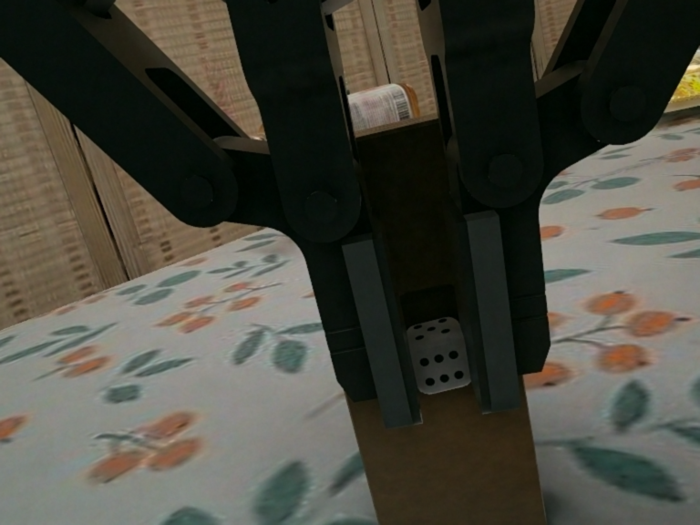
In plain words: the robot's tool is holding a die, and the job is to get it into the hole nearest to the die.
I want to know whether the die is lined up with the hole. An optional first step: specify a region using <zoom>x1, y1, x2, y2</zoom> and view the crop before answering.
<zoom>340, 240, 500, 400</zoom>
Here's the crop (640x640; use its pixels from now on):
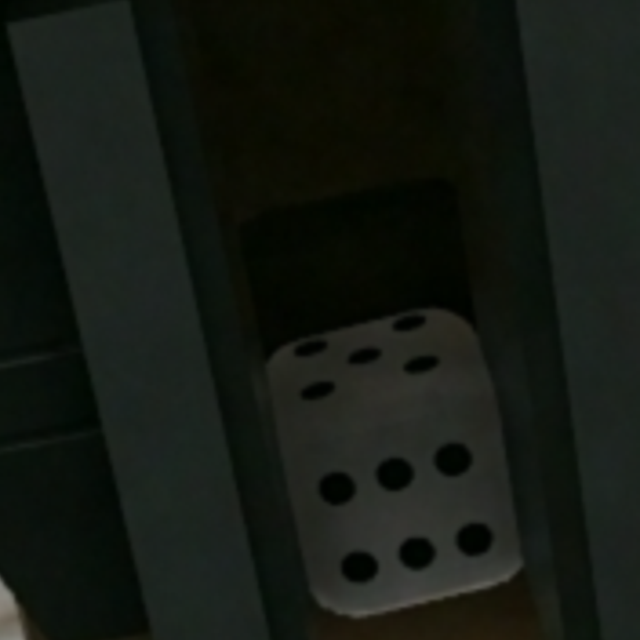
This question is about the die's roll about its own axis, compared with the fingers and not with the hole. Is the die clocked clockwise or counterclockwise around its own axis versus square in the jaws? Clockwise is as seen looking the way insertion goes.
counterclockwise
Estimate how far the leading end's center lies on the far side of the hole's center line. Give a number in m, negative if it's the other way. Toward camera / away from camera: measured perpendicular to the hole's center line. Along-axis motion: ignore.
0.0048
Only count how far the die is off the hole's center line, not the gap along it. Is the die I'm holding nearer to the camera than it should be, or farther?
It's farther than it should be.
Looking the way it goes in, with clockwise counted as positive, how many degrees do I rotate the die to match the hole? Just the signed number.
+4
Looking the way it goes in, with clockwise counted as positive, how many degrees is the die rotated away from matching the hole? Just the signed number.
-4
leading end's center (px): (381, 409)
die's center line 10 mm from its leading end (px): (401, 493)
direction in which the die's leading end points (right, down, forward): [0.04, -0.30, 0.95]
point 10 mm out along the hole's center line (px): (388, 389)
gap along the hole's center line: 0.0019 m
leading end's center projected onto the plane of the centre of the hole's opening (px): (377, 395)
